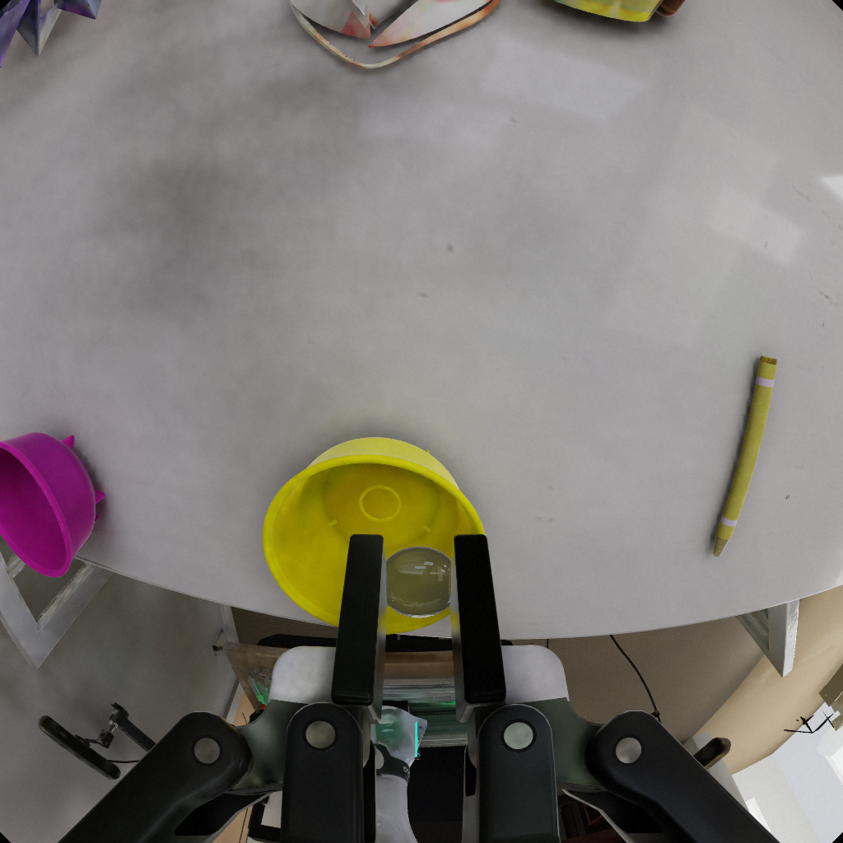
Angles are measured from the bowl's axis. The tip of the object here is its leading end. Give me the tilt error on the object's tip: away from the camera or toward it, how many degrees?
Away from the camera, 10°
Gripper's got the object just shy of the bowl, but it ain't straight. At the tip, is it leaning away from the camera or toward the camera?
Away
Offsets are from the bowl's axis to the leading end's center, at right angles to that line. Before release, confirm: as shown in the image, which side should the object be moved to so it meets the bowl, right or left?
Left
